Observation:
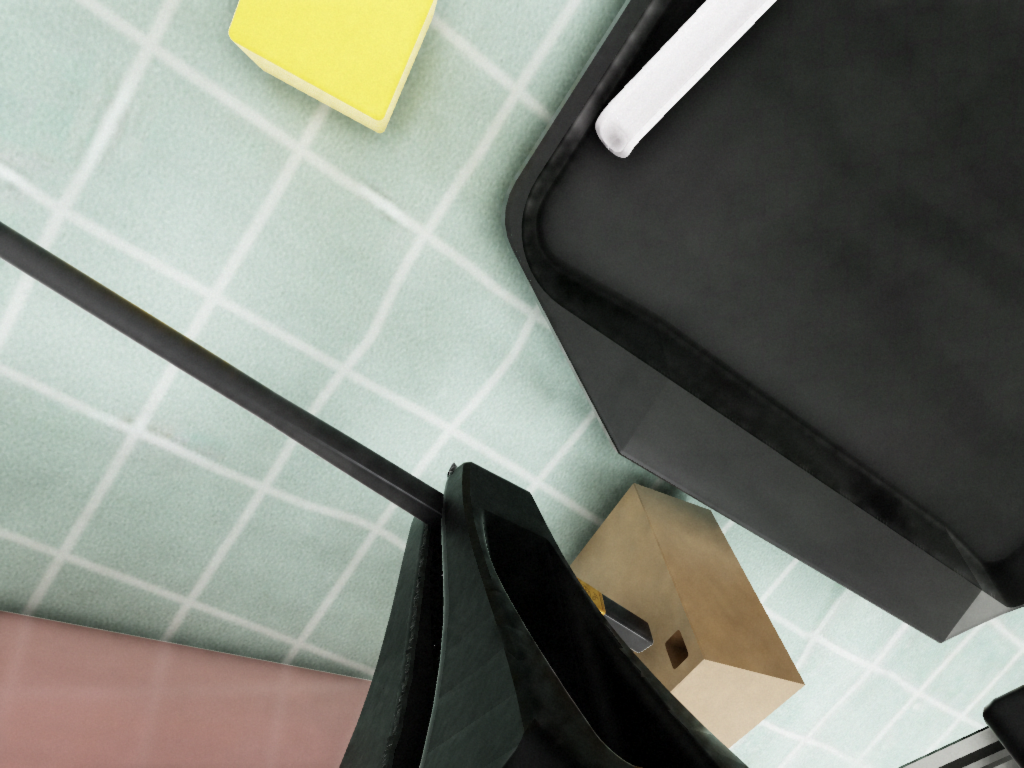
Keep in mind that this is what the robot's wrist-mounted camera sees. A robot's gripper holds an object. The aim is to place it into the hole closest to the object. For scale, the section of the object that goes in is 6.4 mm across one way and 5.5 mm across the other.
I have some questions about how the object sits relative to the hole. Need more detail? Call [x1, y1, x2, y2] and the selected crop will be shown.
[600, 580, 730, 710]
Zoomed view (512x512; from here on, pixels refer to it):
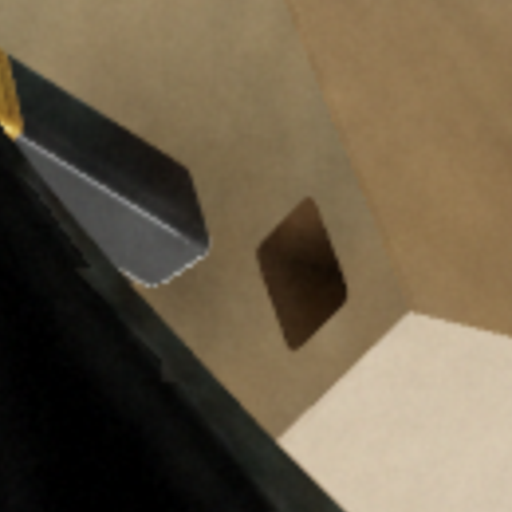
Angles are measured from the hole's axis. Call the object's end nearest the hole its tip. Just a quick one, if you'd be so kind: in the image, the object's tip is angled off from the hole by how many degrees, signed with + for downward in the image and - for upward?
+12°
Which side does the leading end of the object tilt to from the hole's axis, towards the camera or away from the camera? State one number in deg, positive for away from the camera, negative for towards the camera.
+10
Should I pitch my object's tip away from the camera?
No.
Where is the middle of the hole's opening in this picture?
(301, 273)
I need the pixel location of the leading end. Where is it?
(174, 230)
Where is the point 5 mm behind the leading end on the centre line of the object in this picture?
(122, 198)
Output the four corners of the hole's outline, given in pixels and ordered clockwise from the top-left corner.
(311, 190), (351, 296), (290, 357), (253, 250)
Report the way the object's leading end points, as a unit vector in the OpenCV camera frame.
[0.74, 0.57, 0.37]
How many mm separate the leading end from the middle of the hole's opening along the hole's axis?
9.9 mm
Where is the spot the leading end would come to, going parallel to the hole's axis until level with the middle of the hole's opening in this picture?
(297, 262)
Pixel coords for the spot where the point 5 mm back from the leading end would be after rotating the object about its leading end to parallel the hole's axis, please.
(110, 214)
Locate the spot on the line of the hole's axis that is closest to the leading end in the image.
(177, 241)
